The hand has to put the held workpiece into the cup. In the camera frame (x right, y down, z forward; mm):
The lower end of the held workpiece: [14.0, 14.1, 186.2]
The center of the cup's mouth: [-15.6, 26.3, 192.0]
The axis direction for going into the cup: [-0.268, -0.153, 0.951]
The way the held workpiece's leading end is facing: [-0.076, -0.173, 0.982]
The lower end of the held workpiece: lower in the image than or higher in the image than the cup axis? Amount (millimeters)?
12.9 mm higher

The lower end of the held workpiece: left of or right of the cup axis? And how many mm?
27.5 mm right

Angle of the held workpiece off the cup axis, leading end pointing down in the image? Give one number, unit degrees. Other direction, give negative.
-0.8

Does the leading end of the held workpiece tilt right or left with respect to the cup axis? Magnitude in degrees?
11.2 deg right
